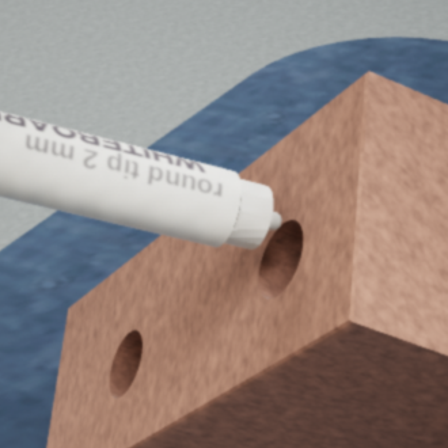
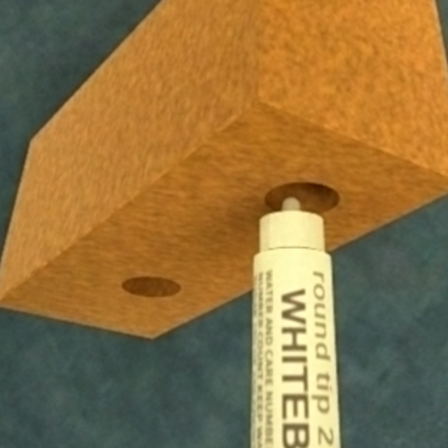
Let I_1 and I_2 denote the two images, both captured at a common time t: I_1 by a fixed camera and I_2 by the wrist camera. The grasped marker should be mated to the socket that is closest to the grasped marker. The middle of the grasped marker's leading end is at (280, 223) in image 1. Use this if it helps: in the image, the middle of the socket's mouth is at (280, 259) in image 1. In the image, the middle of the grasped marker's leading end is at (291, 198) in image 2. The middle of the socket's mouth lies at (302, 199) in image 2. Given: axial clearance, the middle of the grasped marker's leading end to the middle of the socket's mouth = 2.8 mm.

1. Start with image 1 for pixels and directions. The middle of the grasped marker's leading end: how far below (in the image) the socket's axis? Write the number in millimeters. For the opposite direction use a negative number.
-7
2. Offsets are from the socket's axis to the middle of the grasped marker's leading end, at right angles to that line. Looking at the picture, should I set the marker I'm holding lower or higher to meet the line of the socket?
lower
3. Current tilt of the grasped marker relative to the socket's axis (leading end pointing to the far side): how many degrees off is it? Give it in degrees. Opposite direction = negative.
-2
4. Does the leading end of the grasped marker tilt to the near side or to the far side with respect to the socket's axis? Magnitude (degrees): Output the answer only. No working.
2 deg to the near side
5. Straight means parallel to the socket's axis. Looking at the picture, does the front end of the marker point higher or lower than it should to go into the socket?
higher
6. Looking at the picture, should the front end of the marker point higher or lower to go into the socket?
lower
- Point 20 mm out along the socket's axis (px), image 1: (197, 228)
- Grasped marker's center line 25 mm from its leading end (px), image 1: (170, 196)
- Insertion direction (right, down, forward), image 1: [0.88, 0.31, 0.37]
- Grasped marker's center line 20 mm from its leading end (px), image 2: (292, 294)
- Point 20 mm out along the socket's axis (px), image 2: (304, 288)
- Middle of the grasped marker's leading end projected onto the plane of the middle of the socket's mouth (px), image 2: (290, 186)
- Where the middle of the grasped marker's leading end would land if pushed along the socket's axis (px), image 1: (292, 227)
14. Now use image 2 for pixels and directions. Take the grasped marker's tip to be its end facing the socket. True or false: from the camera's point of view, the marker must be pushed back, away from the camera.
True
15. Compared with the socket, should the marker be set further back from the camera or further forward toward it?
Further back
